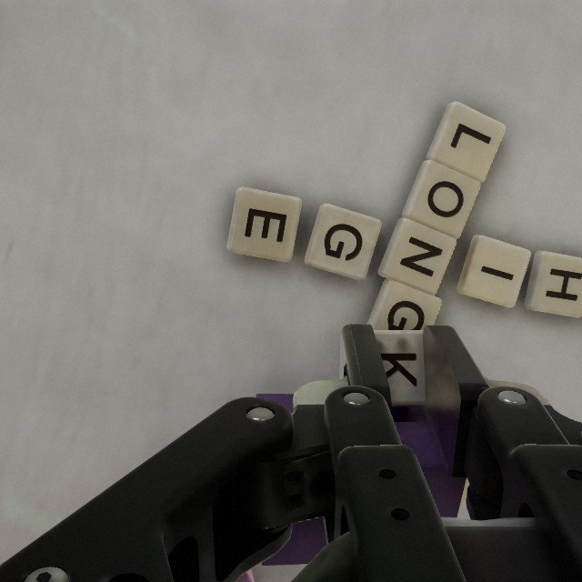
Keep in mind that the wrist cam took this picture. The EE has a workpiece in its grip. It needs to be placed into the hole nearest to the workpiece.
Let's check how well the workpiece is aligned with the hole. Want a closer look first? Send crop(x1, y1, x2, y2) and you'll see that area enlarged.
crop(300, 260, 530, 490)
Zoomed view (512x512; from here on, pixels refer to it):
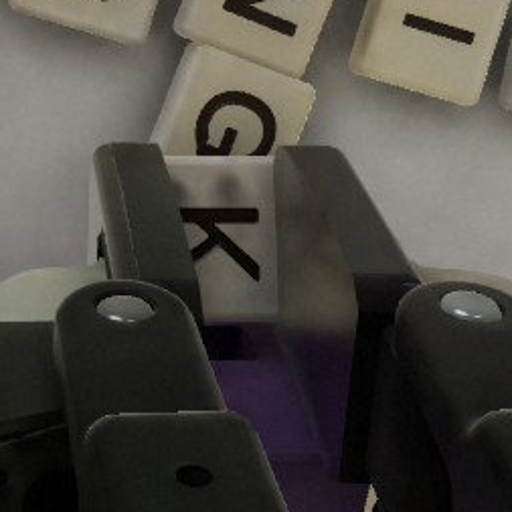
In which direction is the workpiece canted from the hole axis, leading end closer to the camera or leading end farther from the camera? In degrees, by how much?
closer, 26°
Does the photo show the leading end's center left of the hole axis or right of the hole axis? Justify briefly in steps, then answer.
Leading end at [208, 322], hole at [163, 342]
Gap along the axis ≈ 3.5 mm
Pushed straight in, it lands at [203, 348]
Its miss has a component of 39.8 px right
Scale that way ≈ 8.66 px/mm
Offset = 39.8 / 8.66 = 4.6 mm
Answer: right
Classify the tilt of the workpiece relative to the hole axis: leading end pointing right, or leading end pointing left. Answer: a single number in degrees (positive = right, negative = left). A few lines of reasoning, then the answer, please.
Leading end at [208, 322]
10 mm back along its center line: [206, 235]
If it were straight, that would be at [222, 244]
The difference has a component of 17.5 px left
At about 8.78 px/mm, that's 17.5 / 8.78 = 2.0 mm
Its back end leans asin(2.0 / 10) = 12° that way, so its leading end points right
Answer: 12
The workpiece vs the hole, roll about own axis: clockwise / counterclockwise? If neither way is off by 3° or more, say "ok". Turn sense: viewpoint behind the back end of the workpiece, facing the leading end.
clockwise
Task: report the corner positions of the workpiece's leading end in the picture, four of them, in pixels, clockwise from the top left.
[123, 321], [287, 321], [295, 322], [126, 322]
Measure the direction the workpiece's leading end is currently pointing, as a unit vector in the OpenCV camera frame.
[0.00, 0.99, -0.15]
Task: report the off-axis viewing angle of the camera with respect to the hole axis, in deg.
61°
